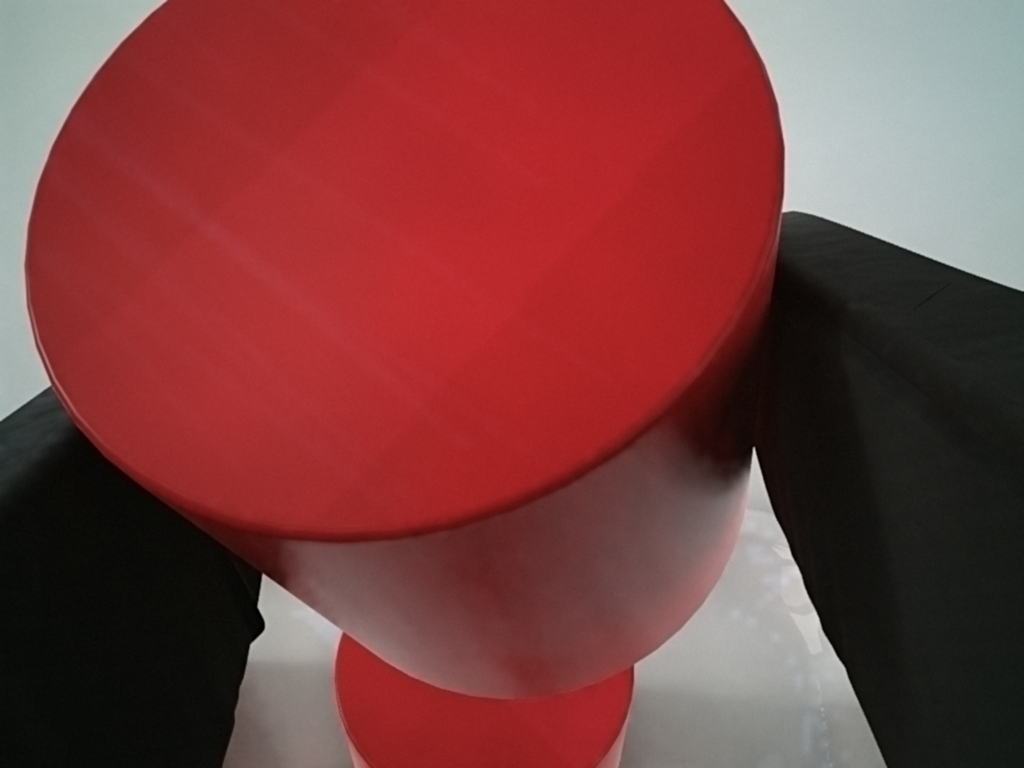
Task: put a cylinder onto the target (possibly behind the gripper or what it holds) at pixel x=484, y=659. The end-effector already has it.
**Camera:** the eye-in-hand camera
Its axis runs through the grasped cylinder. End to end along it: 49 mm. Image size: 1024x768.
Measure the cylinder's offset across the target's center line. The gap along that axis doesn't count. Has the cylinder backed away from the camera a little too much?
No

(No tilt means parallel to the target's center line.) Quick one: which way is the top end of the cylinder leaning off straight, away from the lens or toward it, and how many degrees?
Toward the lens, 15°

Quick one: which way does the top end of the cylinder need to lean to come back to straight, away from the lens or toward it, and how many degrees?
Away from the lens, 15°

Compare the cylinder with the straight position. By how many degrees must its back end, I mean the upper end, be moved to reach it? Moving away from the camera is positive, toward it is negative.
+15°

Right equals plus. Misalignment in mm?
4.3 mm

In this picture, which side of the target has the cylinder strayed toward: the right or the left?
It has strayed toward the right.

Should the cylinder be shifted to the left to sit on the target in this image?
Yes

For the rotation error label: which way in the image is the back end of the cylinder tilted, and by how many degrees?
Left, 10°

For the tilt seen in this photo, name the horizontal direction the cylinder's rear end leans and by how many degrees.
Left, 10°

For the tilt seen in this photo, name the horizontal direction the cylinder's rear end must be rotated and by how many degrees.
Right, 10°
